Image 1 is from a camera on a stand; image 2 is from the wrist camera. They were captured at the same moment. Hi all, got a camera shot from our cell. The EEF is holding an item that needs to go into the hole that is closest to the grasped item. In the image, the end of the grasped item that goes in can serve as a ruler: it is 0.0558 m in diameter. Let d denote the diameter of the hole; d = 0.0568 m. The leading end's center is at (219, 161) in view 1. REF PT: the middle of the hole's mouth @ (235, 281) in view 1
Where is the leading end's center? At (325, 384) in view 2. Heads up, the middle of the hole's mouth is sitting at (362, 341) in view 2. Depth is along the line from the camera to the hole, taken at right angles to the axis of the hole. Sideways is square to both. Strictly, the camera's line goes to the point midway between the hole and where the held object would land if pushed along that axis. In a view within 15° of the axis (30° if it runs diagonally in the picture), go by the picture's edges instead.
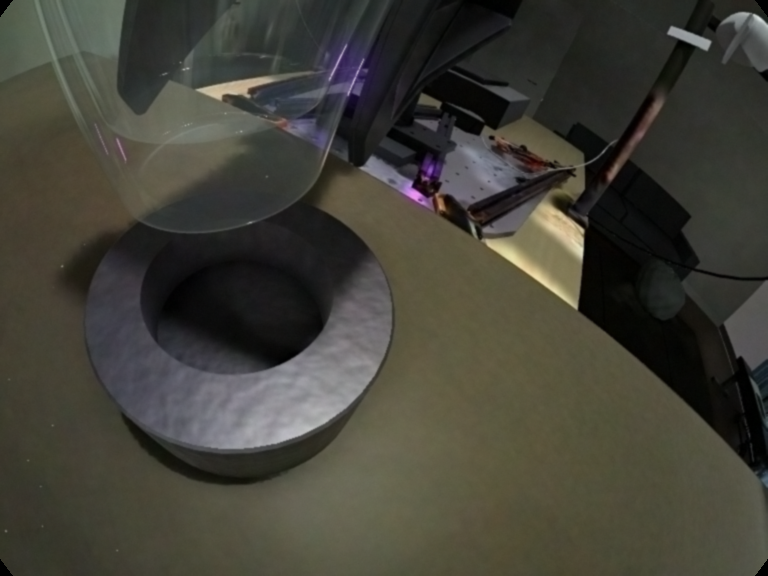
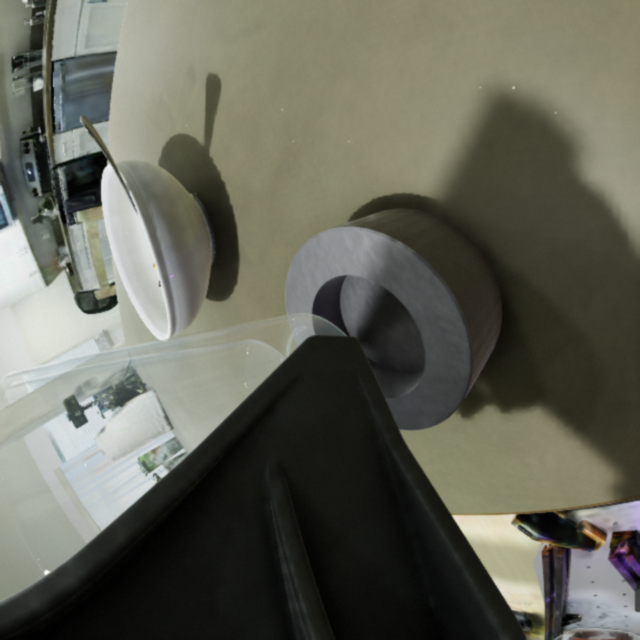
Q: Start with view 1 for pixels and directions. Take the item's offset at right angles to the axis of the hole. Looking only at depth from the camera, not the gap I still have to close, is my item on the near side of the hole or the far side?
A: It's on the far side.
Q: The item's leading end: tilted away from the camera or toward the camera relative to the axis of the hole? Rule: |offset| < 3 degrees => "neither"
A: away
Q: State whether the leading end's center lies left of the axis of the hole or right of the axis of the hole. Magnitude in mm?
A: left, 3.5 mm
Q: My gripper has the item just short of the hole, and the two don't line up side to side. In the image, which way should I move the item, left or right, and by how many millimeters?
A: Right, 3.5 mm
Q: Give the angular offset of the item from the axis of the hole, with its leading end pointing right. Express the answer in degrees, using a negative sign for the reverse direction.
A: +5
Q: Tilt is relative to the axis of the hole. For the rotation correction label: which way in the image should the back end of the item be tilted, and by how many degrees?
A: Right, 5°
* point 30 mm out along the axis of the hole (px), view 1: (233, 190)
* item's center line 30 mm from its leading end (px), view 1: (215, 35)
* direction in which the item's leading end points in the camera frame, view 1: [-0.24, 0.57, 0.79]
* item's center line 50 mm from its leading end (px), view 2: (185, 462)
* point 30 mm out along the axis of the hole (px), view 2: (312, 380)
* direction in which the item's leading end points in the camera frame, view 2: [0.74, -0.33, 0.59]
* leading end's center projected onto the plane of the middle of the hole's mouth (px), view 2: (381, 338)
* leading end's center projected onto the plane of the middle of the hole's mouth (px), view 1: (222, 258)
